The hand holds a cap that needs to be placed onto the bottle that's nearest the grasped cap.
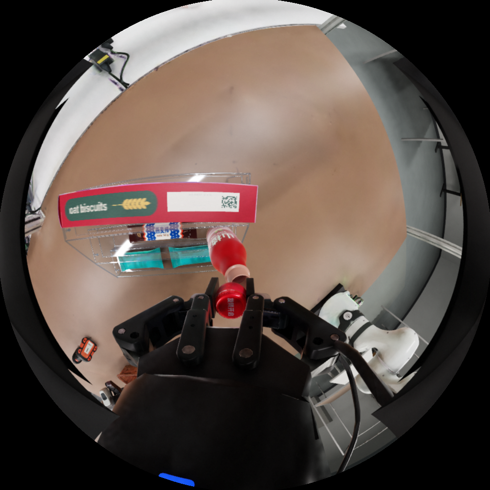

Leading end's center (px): [231, 295]
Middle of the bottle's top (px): [241, 284]
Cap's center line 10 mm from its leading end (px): [231, 301]
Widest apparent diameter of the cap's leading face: 31 px
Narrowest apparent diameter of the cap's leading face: 26 px
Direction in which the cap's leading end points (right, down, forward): [-0.02, -0.23, 0.97]
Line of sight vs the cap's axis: 30 degrees
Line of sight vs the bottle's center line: 36 degrees
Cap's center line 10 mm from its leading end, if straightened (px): [234, 302]
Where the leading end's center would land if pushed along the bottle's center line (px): [228, 284]
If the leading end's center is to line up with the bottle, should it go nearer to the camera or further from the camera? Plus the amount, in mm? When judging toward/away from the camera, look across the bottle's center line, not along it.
5.9 mm further
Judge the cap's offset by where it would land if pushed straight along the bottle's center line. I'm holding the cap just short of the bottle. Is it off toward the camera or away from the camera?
It's off toward the camera.
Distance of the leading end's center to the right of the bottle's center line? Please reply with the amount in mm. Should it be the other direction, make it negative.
-12.3
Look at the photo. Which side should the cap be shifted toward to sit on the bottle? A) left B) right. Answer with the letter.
B
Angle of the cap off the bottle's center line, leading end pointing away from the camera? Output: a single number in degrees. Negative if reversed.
+11
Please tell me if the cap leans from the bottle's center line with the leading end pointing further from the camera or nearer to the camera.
Further
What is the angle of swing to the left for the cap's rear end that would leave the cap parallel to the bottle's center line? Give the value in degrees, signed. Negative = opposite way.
-11
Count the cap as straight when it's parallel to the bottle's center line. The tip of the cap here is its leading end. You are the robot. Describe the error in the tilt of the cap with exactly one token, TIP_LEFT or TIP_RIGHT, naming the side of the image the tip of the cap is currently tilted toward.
TIP_RIGHT
